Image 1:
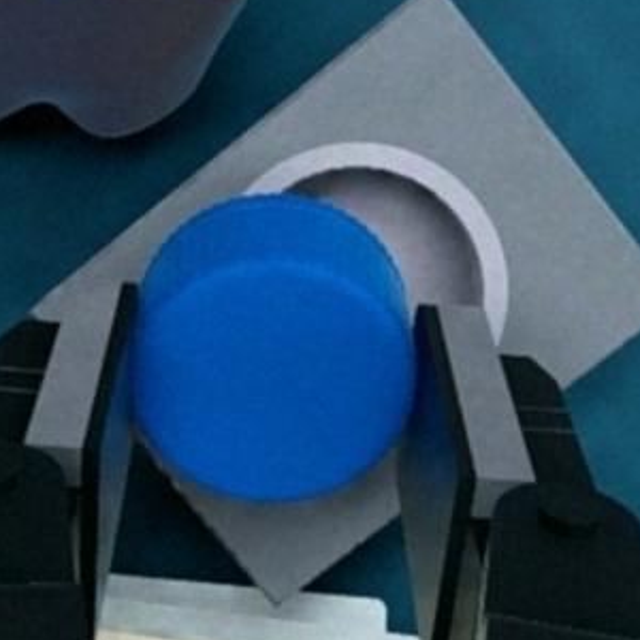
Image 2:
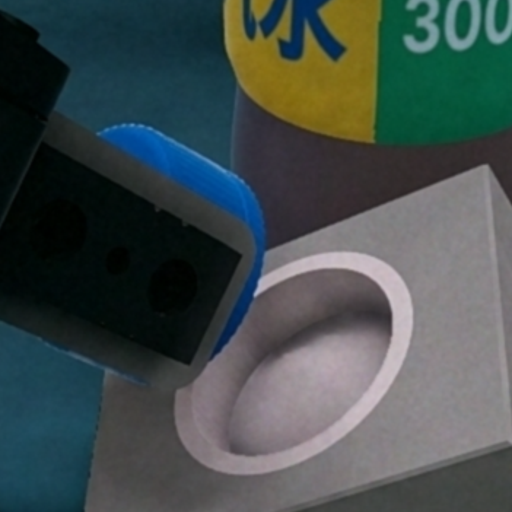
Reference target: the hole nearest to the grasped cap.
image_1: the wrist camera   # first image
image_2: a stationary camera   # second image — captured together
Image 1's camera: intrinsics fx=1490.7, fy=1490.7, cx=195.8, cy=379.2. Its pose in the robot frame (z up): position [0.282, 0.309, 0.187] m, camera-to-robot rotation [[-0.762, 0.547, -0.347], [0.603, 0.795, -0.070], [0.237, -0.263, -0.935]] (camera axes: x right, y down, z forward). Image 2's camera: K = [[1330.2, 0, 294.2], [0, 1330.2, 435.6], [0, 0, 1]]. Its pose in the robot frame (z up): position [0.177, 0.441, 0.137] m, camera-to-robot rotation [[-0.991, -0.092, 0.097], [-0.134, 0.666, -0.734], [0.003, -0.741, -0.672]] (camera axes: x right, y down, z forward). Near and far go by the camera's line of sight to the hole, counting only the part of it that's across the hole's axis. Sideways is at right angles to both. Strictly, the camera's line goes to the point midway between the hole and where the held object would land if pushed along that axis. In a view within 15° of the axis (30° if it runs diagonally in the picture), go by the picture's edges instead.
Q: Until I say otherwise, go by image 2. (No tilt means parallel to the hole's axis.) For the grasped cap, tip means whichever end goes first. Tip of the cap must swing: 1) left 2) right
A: 1

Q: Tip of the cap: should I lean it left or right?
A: Left.

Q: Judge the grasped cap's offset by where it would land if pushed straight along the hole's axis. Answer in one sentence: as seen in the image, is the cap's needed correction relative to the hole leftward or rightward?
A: Its needed correction is rightward.

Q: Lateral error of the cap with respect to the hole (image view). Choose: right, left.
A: Left

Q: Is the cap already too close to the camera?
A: No

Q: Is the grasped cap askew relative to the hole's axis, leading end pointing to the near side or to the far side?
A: Far side

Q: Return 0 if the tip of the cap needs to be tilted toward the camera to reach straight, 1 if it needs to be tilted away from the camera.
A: 0
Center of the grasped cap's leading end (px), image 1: [271, 317]
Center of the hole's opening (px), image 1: [355, 296]
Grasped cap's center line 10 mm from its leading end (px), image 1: [272, 359]
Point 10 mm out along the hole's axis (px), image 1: [360, 307]
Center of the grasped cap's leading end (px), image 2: [181, 277]
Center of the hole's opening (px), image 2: [288, 358]
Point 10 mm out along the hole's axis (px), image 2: [251, 314]
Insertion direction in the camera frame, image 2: [0.49, 0.55, 0.67]
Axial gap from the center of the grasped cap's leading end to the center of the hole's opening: 15 mm
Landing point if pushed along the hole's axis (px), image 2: [239, 343]
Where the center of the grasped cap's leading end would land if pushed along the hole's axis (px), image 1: [270, 299]
